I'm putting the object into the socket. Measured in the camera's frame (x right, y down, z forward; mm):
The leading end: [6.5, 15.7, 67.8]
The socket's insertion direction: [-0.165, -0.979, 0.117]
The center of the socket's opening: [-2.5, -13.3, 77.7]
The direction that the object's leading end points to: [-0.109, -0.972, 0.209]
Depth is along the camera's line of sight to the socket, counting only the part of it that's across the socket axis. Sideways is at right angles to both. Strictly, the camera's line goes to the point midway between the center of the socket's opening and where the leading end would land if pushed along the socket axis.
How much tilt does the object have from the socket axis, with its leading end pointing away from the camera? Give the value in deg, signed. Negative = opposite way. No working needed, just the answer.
5

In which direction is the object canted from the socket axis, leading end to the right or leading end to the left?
Right

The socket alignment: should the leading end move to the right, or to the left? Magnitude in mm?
4.2 mm left

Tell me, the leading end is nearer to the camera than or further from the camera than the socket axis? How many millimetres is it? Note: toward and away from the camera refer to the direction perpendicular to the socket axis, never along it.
6.2 mm nearer
